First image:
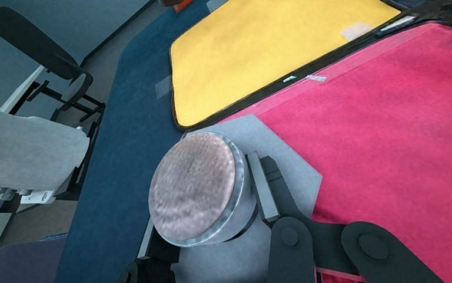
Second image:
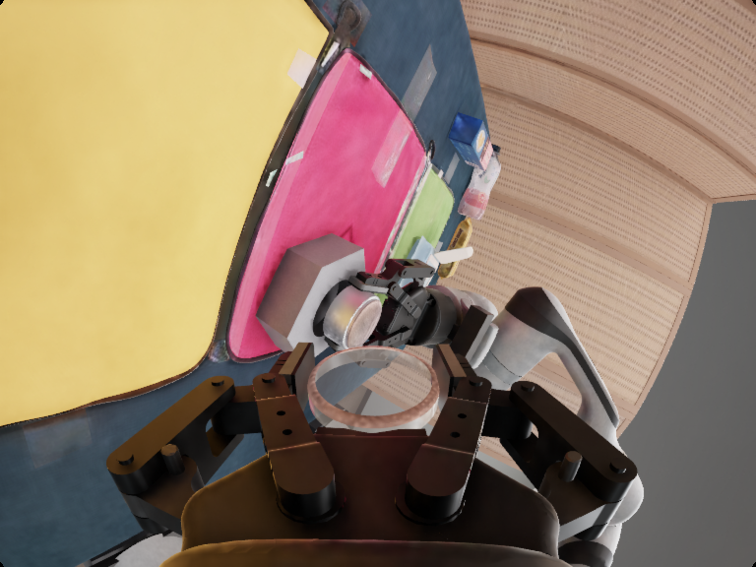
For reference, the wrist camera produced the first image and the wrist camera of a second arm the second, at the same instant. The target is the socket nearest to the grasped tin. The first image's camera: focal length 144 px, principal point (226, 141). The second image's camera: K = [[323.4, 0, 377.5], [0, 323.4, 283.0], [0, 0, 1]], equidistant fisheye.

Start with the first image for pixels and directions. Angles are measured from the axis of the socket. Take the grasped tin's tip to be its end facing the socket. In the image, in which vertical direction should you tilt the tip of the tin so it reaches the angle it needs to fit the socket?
Up
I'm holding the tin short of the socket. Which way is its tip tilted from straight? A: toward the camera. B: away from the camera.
A
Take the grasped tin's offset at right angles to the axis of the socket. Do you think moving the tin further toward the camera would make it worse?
Yes
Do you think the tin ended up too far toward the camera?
Yes
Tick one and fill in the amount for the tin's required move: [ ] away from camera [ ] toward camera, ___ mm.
Away from camera, 2.7 mm
